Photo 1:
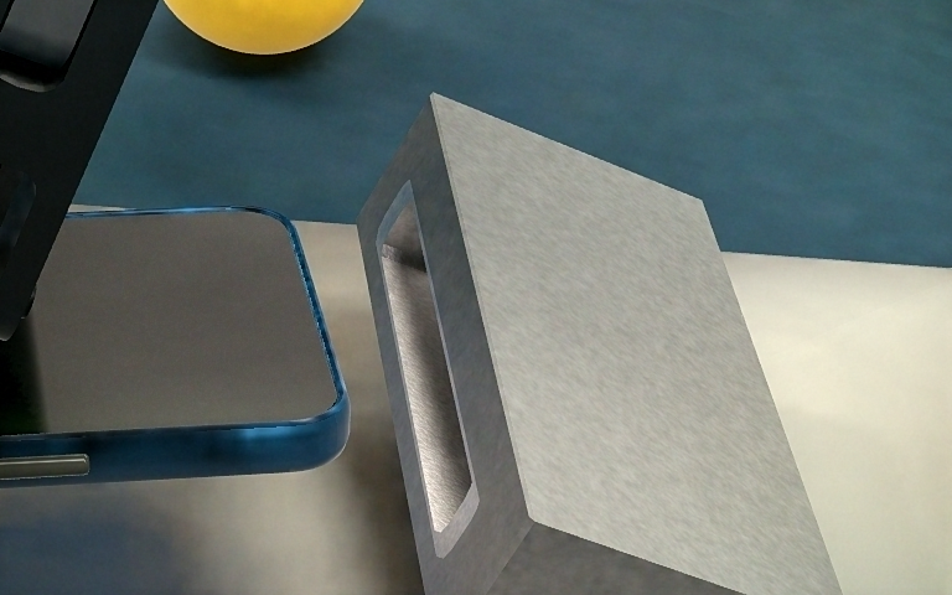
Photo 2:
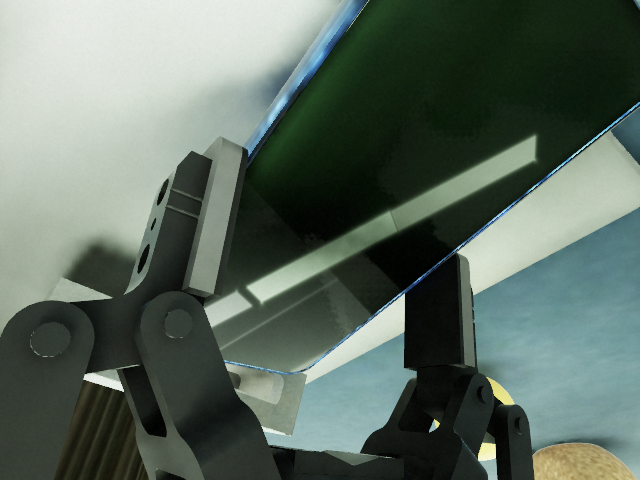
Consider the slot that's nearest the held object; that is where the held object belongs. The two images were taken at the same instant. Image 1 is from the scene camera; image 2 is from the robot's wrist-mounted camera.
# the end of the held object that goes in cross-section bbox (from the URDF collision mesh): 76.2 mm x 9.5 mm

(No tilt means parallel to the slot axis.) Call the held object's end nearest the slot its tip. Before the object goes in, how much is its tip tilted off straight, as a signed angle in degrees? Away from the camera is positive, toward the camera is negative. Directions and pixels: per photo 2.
-9°

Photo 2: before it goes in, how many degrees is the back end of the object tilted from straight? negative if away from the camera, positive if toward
-9°

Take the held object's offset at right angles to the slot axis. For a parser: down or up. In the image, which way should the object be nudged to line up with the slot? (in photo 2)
down

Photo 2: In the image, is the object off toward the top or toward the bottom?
Top

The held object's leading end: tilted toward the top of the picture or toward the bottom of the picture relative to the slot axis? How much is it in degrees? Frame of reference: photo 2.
23° down

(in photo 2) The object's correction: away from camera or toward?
Toward the camera.

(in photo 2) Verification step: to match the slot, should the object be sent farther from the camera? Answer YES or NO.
NO

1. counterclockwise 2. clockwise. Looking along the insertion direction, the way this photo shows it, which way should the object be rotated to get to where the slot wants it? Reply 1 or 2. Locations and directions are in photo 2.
2

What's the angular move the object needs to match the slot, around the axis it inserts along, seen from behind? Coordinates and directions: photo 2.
9 degrees clockwise
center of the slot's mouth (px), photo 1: (422, 358)
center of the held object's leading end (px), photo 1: (323, 327)
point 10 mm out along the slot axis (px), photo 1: (367, 338)
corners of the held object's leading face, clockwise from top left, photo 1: (295, 212), (356, 403), (355, 455), (294, 260)
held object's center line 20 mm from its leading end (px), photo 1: (196, 333)
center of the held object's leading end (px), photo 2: (219, 353)
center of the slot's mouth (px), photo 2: (194, 359)
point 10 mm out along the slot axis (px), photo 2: (203, 358)
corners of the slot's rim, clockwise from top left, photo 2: (107, 310), (275, 375), (268, 400), (93, 339)
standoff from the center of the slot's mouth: 15.9 mm
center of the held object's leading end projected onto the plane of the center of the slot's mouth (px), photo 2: (204, 355)
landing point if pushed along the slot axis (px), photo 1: (412, 359)

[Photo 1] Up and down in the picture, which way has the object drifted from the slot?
Down

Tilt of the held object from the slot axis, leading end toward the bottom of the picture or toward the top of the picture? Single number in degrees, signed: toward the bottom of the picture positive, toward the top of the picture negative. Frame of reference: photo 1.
-22
